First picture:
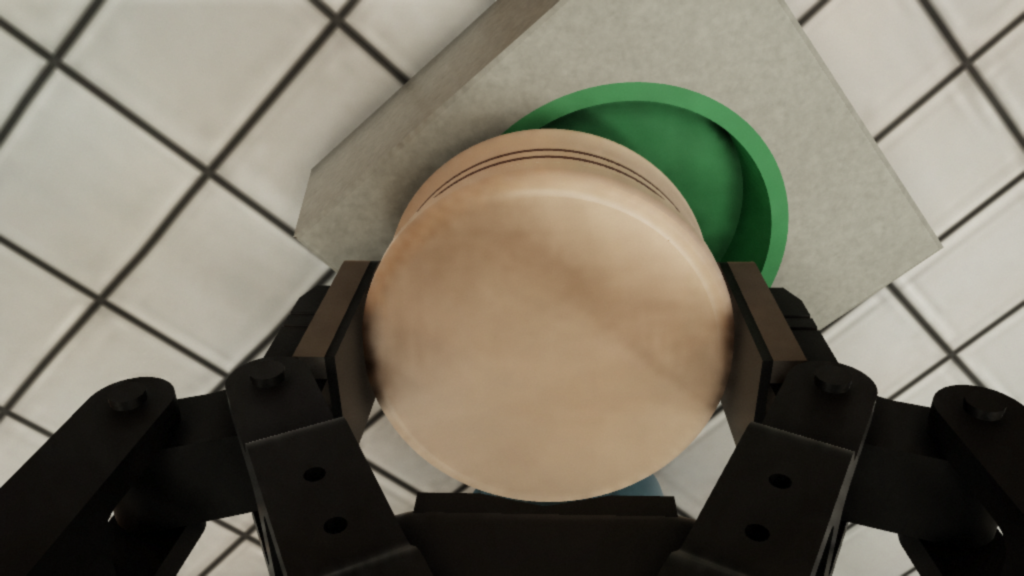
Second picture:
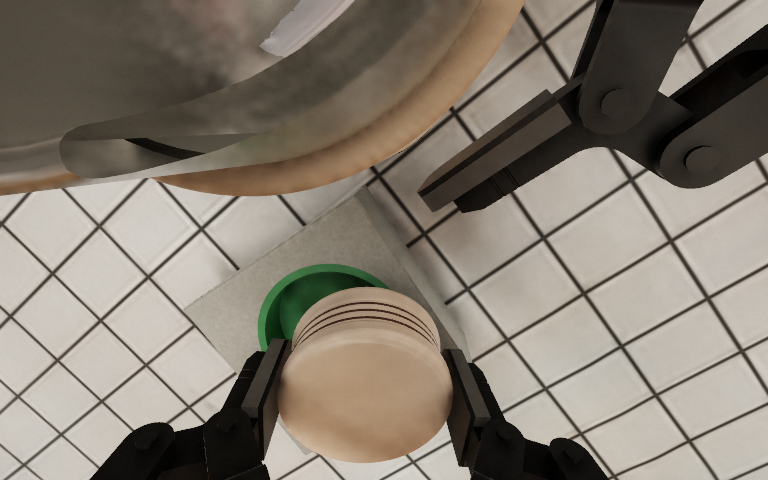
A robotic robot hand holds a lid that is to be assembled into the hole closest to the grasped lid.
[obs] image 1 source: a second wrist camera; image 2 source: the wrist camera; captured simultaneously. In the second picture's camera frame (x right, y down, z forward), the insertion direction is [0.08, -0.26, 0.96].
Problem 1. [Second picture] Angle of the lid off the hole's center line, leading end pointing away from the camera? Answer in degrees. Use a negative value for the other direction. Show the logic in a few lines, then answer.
Leading end at (366, 349)
30 mm back along its center line: (365, 406)
If it were straight, that would be at (355, 396)
The difference has a component of 6.7 px away from the camera
At about 2.31 px/mm, that's 6.7 / 2.31 = 2.9 mm
Its tail end leans asin(2.9 / 30) = 6° that way, so its leading end points toward the camera
Answer: -6
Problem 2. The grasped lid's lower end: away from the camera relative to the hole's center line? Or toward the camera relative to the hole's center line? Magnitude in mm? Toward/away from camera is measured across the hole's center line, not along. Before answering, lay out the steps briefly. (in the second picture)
The second picture: leading end at (366, 349), hole at (334, 338)
The first picture: leading end at (547, 284), hole at (618, 252)
Let g be the gap along the axis, d the offset away from the second picture's camera, and s the offset to the right in the second picture
s ≈ 15.6 mm
In the second picture it looks -0.7 mm out along the axis: 0.55 g + 0.83 d - 0.07 s = -0.7
In the first picture it looks 0.5 mm out along the axis: 0.53 g - 0.71 d - 0.47 s = 0.5
Solving: g = 8.2 mm, d = -4.9 mm
Answer: 4.9 mm toward
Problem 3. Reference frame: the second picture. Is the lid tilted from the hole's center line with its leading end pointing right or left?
left
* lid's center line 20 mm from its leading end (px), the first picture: (546, 329)
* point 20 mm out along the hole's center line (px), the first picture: (639, 302)
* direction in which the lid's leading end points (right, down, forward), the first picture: [0.04, -0.41, 0.91]
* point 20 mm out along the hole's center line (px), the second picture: (323, 364)
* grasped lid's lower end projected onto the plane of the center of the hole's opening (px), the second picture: (368, 339)
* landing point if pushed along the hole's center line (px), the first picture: (541, 264)
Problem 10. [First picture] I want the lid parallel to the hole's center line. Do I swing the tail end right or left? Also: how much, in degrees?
5° right
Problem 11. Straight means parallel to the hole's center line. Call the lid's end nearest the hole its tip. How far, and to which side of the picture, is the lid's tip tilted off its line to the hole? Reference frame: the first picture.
5° to the right
